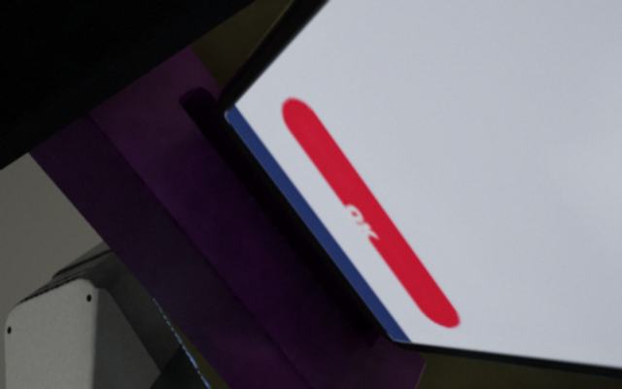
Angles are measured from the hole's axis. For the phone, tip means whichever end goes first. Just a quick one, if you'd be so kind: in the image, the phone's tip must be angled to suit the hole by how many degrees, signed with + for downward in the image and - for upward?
+4°

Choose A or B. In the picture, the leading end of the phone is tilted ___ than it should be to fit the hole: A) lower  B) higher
B

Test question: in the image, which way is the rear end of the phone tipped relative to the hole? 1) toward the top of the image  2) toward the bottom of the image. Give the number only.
2

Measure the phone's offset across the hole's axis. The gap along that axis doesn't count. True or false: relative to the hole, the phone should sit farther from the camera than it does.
False

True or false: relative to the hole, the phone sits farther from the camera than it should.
True

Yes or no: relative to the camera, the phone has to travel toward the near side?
Yes

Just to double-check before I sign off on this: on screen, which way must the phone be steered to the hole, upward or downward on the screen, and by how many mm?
Upward, 3.4 mm

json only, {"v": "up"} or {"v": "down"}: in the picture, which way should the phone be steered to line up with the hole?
{"v": "up"}

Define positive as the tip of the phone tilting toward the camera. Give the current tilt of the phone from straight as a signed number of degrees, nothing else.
-14

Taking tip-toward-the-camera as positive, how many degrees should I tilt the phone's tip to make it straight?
14 degrees
